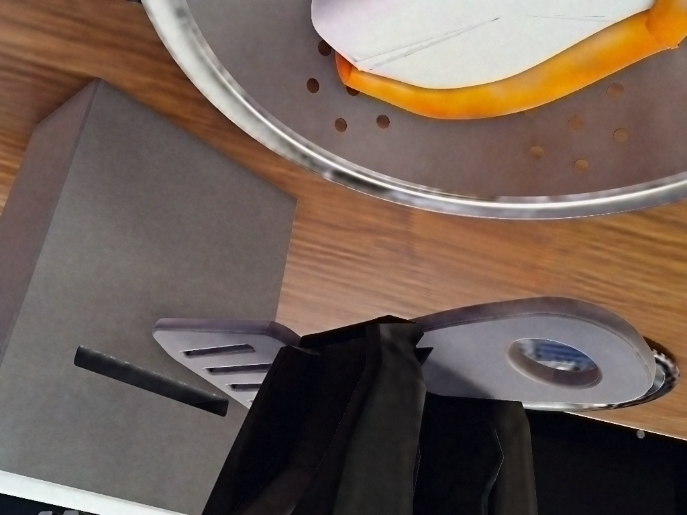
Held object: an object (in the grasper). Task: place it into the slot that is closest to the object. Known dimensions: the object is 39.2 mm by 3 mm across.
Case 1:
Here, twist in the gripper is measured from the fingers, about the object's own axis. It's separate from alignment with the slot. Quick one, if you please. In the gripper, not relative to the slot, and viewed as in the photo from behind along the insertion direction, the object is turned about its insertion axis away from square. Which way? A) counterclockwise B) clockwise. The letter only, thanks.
B
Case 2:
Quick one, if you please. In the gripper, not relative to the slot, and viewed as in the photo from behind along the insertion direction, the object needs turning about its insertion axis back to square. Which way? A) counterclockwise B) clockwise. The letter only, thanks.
A
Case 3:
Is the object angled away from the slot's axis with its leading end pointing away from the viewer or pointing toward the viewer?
away
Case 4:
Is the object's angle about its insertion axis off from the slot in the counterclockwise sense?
No.
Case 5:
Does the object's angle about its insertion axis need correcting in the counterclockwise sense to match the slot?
Yes.
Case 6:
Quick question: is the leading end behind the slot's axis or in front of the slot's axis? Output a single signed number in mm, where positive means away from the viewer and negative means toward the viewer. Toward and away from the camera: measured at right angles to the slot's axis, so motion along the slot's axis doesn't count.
+6
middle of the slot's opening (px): [157, 383]
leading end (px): [206, 374]
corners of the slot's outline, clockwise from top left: [78, 344], [229, 399], [225, 417], [72, 364]
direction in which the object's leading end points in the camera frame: [-0.69, 0.15, 0.71]
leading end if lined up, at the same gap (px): [184, 377]
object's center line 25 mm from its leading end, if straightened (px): [280, 359]
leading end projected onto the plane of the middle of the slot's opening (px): [179, 380]
